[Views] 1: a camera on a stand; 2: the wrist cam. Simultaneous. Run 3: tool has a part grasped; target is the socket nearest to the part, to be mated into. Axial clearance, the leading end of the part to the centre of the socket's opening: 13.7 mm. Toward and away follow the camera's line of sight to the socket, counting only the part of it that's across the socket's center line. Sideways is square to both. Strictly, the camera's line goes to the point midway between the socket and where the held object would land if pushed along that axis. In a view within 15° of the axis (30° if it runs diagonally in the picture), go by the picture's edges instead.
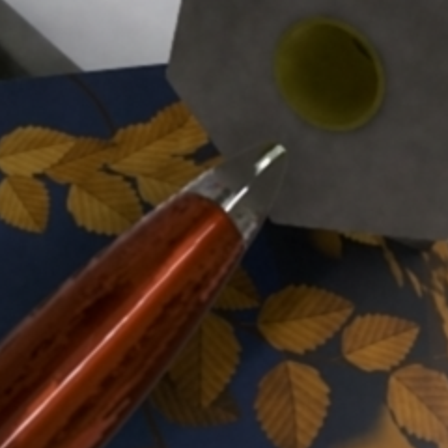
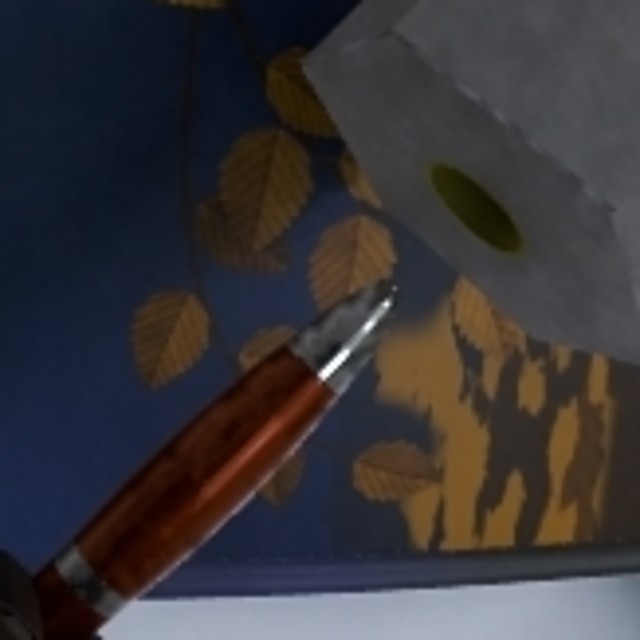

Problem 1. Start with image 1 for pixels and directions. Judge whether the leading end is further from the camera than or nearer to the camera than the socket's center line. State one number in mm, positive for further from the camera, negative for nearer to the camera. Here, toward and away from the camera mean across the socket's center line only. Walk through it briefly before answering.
Image 1: leading end at x=276, y=151, socket at x=327, y=75
Image 2: leading end at x=394, y=287, socket at x=475, y=209
Let g be the gap along the axis, d the offset away from image 1's camera, and s the offset downward in image 1
s ≈ 3.2 mm
In image 1 it looks 11.1 mm out along the axis: 0.55 g + 0.84 d - 0.03 s = 11.1
In image 2 it looks 14.7 mm out along the axis: 0.94 g + 0.24 d + 0.23 s = 14.7
Solving: g = 13.8 mm, d = 4.3 mm
=> 4.3
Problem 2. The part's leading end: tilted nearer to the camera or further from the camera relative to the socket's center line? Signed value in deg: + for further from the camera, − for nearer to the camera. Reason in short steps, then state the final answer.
If it were straight, the part would be seen about 42° from end-on
It's seen about 49° from end-on
Its back end leans 49 - 42 = 7° further from the camera, so its leading end points nearer to the camera
=> -7
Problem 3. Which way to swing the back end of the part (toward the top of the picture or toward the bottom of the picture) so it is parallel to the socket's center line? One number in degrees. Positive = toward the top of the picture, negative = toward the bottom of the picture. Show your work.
Leading end at x=276, y=151
30 mm back along its center line: x=120, y=319
If it were straight, that would be at x=117, y=294
The difference has a component of 22.8 px toward the bottom of the picture
At about 10.55 px/mm, that's 22.8 / 10.55 = 2.2 mm
Its back end leans asin(2.2 / 30) = 4° that way, so its leading end points toward the top of the picture
=> 4
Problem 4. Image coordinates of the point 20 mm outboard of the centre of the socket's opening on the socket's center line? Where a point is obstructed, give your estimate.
x=252, y=136
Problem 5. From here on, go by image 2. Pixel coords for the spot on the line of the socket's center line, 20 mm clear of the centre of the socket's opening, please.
x=371, y=320
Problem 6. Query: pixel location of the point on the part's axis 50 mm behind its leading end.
x=120, y=550
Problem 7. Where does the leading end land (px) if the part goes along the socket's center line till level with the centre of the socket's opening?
x=461, y=215
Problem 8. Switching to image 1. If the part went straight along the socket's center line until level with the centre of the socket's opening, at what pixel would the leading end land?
x=322, y=109
